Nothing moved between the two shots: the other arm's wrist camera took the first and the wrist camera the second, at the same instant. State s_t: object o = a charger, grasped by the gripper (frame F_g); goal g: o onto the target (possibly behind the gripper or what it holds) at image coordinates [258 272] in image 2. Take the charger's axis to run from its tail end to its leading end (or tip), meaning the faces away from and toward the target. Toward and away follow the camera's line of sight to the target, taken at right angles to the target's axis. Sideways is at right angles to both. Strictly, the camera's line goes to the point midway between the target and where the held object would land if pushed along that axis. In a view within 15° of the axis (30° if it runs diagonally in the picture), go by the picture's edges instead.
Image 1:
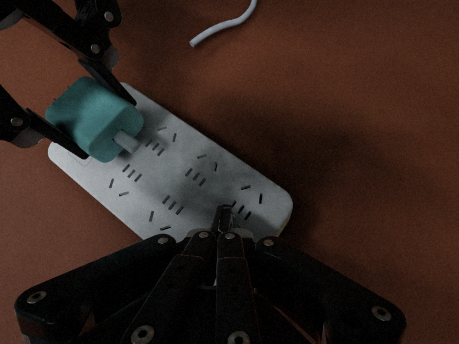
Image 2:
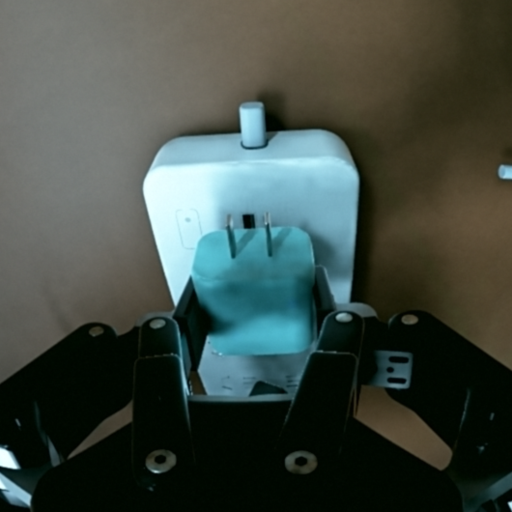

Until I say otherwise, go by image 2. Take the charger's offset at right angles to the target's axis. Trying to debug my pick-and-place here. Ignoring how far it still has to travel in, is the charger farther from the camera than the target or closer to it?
Closer

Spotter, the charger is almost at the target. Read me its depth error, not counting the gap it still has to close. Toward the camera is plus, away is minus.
+14 mm

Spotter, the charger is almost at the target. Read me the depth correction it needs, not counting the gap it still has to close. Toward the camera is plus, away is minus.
-14 mm
